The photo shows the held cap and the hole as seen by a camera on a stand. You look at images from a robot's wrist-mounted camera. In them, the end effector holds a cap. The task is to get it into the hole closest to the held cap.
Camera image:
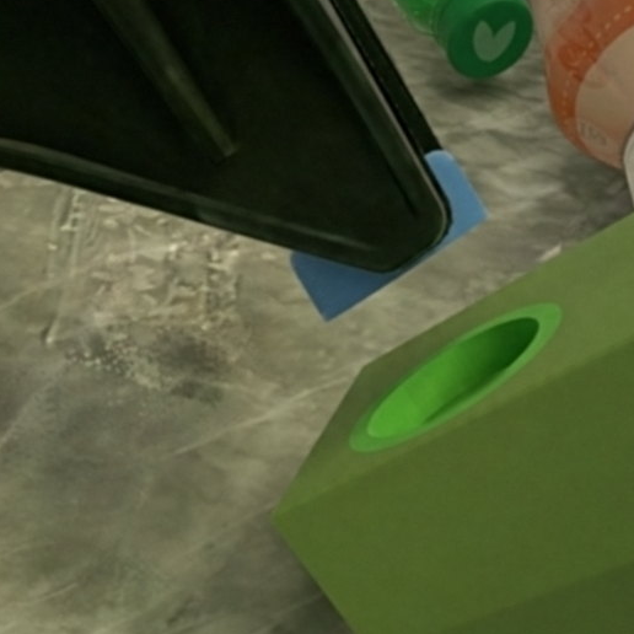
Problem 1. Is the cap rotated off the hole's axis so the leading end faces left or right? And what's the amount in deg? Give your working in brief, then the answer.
Leading end at (405, 270)
10 mm back along its center line: (374, 221)
If it were straight, that would be at (373, 222)
The difference has a component of 1.7 px right
At about 5.98 px/mm, that's 1.7 / 5.98 = 0.3 mm
Its tail end leans asin(0.3 / 10) = 2° that way, so its leading end points left
=> 2° left
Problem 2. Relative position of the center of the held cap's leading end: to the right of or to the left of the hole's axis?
Right
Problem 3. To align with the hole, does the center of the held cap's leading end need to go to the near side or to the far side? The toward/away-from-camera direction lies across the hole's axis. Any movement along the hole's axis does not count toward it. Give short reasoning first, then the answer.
Leading end at (405, 270), hole at (450, 376)
Gap along the axis ≈ 18.7 mm
Pushed straight in, it lands at (462, 356)
Its miss has a component of 9.9 px to the far side
Scale that way ≈ 1.44 px/mm
Offset = 9.9 / 1.44 = 6.9 mm
=> Near side
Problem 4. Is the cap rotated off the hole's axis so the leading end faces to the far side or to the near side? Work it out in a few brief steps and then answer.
Leading end at (405, 270)
10 mm back along its center line: (374, 221)
If it were straight, that would be at (373, 222)
The difference has a component of 0.8 px to the far side
At about 0.59 px/mm, that's 0.8 / 0.59 = 1.4 mm
Its tail end leans asin(1.4 / 10) = 8° that way, so its leading end points to the near side
=> Near side
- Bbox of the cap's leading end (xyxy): [325, 215, 488, 322]
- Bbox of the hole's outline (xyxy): [367, 317, 538, 437]
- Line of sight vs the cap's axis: 89°
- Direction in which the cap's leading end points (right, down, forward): [0.55, 0.83, 0.12]
